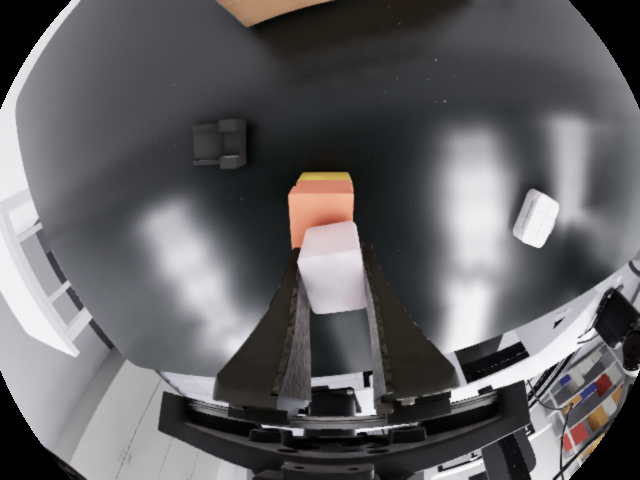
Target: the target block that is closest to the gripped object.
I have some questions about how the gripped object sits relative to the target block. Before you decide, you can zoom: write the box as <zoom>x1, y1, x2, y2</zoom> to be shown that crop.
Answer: <zoom>220, 170, 400, 350</zoom>
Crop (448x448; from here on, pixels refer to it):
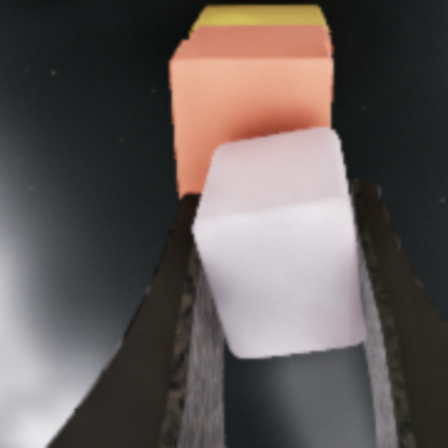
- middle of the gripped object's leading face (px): [287, 201]
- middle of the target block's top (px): [251, 137]
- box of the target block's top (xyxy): [167, 56, 334, 210]
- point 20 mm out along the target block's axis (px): [247, 180]
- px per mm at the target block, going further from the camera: 4.4
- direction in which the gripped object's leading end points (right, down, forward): [0.07, -0.45, 0.89]
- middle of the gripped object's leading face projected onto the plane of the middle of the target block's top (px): [287, 195]

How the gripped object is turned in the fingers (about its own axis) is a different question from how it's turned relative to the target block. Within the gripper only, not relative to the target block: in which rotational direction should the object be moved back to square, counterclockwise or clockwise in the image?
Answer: Clockwise

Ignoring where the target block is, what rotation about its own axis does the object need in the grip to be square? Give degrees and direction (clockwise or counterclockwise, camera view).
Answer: 5° clockwise

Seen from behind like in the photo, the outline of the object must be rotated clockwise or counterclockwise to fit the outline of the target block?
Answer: clockwise

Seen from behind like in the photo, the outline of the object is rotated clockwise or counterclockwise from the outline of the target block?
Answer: counterclockwise

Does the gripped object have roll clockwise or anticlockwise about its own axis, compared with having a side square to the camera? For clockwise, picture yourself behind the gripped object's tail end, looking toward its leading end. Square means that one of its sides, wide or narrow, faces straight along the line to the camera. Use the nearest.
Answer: anticlockwise

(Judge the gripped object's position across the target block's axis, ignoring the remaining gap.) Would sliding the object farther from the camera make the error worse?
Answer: Yes

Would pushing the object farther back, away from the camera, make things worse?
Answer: Yes

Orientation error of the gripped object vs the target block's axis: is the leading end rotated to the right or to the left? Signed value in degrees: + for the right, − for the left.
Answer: +1

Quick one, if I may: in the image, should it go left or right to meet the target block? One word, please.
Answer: left
